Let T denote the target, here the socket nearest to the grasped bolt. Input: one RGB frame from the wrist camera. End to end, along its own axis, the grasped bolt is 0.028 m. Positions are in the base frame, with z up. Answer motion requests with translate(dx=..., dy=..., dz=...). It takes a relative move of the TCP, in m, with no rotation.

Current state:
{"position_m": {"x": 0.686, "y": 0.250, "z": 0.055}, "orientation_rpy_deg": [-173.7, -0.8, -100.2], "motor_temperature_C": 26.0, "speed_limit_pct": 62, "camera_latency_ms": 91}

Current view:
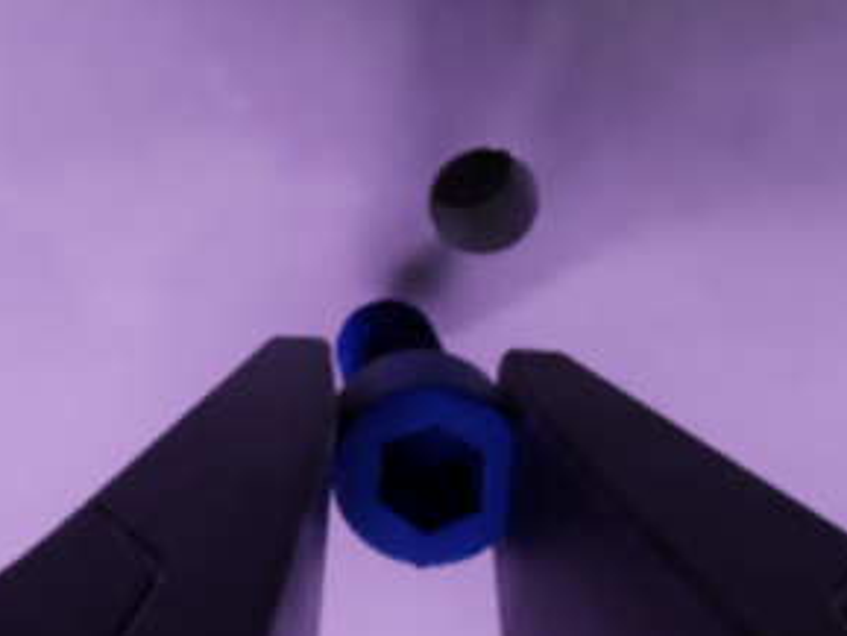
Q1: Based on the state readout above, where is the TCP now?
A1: {"x": 0.686, "y": 0.250, "z": 0.055}
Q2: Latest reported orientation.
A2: [-173.7, -0.8, -100.2]
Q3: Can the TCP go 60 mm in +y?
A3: translate(dx=0.000, dy=0.060, dz=0.000)
